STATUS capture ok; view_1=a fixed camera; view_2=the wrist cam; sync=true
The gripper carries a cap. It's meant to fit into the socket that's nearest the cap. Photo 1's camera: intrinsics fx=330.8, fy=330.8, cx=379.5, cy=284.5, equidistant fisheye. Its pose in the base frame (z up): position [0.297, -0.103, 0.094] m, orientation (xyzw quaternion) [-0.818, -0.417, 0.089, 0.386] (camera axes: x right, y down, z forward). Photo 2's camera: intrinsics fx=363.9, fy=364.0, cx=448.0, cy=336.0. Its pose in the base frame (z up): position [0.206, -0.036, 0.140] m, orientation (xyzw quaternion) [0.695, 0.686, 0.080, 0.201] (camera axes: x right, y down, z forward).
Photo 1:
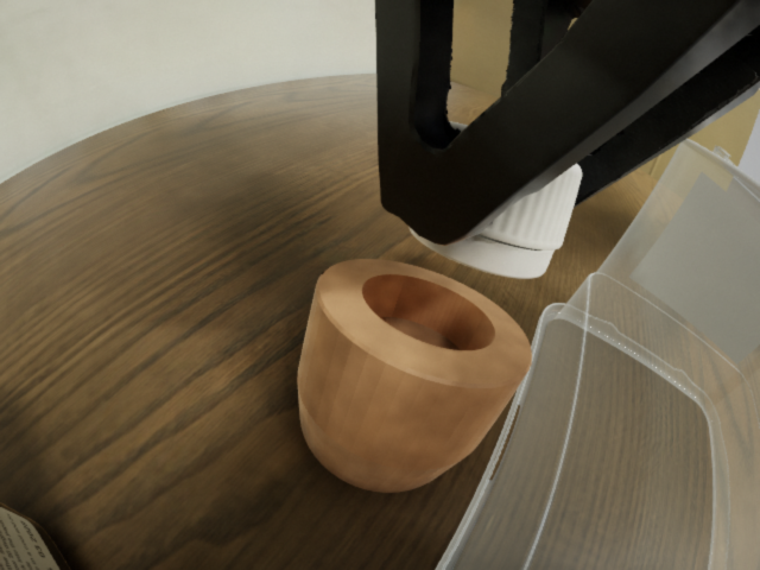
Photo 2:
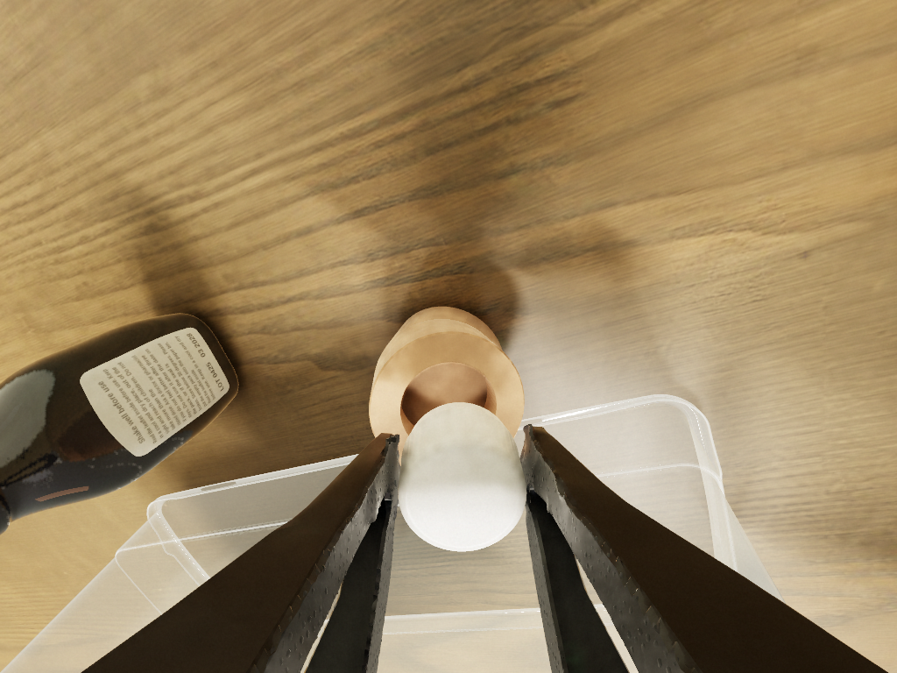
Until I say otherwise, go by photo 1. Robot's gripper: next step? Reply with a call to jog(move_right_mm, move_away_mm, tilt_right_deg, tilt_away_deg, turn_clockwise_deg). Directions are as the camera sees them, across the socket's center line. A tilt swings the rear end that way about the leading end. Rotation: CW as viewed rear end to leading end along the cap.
jog(-4.3, 1.9, 3, 7, 0)
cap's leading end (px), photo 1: [478, 243]
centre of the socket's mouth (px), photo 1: [430, 307]
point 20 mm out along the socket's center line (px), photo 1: [463, 223]
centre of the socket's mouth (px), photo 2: [449, 409]
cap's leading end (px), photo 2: [459, 450]
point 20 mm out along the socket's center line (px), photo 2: [459, 438]
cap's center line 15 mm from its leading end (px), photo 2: [461, 482]
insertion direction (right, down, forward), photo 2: [-0.14, -0.21, 0.97]
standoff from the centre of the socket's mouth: 18 mm
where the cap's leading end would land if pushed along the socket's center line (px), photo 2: [450, 422]
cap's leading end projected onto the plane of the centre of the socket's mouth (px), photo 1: [447, 318]
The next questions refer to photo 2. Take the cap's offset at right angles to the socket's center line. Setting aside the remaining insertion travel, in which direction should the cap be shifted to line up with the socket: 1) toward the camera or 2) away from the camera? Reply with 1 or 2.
1
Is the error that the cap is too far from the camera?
Yes
